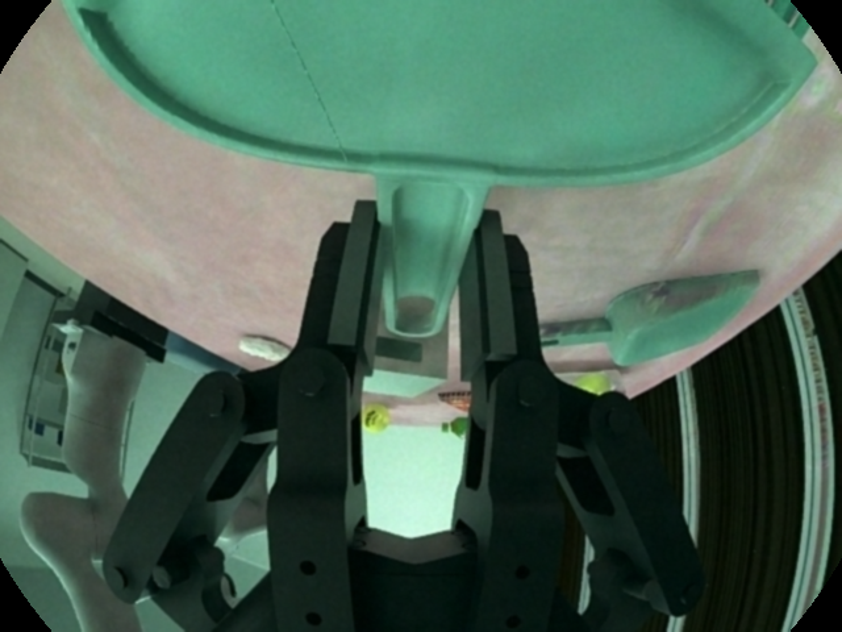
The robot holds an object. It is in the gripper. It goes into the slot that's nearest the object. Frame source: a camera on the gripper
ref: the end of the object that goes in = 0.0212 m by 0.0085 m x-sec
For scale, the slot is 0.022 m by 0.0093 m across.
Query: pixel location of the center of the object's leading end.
(413, 327)

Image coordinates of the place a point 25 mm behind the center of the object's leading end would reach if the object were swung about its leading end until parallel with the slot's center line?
(436, 302)

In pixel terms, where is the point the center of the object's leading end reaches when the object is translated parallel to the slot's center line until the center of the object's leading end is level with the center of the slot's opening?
(399, 342)

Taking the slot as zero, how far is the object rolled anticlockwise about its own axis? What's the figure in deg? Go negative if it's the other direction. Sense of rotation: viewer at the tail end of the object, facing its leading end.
1

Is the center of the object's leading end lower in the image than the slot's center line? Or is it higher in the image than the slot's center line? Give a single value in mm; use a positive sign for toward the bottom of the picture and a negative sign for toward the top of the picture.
-3

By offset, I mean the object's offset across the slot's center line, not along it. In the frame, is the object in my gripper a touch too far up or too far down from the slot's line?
up

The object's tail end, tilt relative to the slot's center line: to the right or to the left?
Left

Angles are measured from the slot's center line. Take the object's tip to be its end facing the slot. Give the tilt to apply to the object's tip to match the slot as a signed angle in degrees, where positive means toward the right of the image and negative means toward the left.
-15°

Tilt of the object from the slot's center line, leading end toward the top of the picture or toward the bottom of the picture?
Down

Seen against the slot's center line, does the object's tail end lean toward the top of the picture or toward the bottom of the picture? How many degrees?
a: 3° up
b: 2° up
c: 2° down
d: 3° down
b

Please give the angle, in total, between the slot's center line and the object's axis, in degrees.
15°
